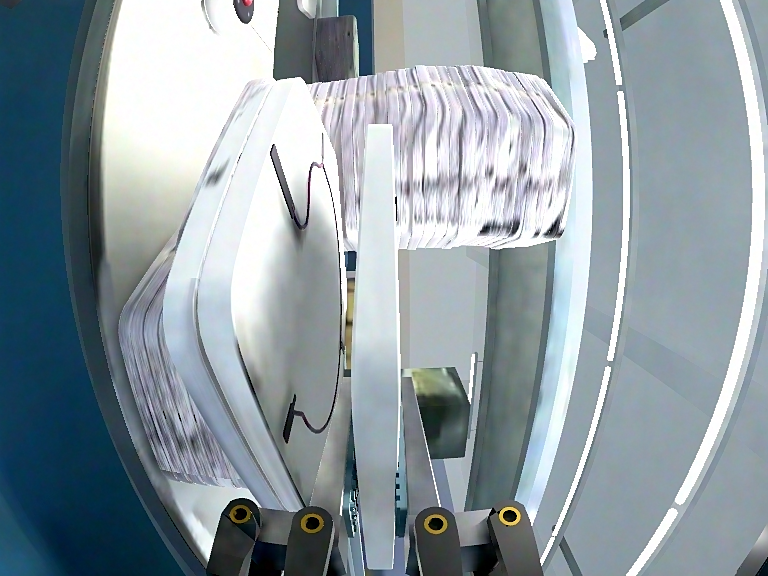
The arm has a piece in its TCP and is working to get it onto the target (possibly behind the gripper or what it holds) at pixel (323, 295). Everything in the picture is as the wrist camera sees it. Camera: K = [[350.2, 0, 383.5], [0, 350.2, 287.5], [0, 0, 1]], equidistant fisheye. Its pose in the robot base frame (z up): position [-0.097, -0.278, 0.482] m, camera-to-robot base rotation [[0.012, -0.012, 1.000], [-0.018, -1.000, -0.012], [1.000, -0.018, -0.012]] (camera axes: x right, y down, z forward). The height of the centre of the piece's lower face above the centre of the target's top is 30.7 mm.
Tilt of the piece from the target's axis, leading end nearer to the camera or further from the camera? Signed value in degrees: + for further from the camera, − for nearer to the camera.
-1

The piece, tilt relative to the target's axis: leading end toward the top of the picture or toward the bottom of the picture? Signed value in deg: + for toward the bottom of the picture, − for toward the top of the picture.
-1

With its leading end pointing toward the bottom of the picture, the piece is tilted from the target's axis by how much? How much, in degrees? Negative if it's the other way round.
-1

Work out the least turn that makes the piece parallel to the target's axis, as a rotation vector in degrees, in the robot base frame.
[-1, -1, 0]

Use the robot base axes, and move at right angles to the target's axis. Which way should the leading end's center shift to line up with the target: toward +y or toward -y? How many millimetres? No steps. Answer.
+y, 34.0 mm

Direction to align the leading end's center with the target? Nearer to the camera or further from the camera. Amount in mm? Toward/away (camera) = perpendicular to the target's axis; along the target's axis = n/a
Hard to tell from this view: somewhere between 9.0 mm nearer and 5.0 mm further. A closer look or another angle would help.

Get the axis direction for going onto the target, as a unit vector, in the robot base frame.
[0.00, 0.00, -1.00]

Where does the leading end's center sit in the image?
x=370, y=348

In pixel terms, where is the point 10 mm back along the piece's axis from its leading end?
x=386, y=348

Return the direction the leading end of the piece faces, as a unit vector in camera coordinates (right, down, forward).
[-1.00, 0.00, 0.00]

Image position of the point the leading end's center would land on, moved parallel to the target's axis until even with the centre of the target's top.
x=323, y=348

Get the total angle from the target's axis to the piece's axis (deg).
1°
